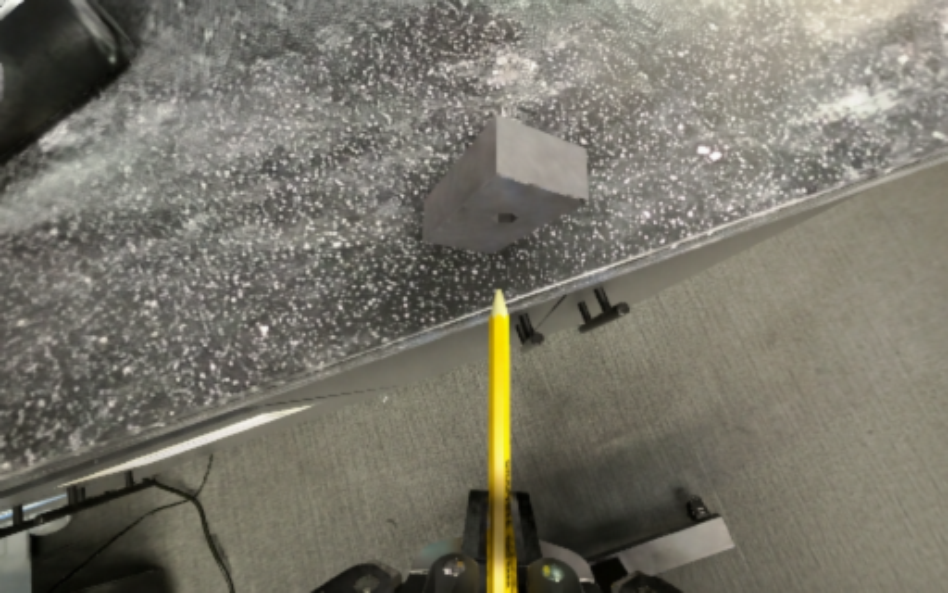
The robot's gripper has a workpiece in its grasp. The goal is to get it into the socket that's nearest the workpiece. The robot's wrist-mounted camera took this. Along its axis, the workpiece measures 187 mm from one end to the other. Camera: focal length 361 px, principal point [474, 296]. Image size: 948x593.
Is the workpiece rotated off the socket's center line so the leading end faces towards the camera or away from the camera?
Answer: towards
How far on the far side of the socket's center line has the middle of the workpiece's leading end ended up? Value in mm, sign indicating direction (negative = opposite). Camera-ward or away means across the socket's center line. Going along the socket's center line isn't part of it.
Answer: -4.1
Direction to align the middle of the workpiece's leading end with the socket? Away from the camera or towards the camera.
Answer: away
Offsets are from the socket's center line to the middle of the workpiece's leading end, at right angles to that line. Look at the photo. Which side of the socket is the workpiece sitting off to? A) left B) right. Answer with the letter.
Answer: A
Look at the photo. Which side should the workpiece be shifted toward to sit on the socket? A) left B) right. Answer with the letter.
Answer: B
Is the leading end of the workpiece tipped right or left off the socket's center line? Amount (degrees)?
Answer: 0 degrees
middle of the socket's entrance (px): [504, 218]
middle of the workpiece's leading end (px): [499, 288]
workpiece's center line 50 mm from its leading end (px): [499, 425]
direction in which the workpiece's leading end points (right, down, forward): [0.01, -0.99, 0.16]
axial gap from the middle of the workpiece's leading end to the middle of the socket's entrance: 30.5 mm
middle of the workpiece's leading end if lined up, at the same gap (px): [505, 291]
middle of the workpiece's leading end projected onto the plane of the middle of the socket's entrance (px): [498, 214]
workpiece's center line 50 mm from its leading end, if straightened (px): [499, 426]
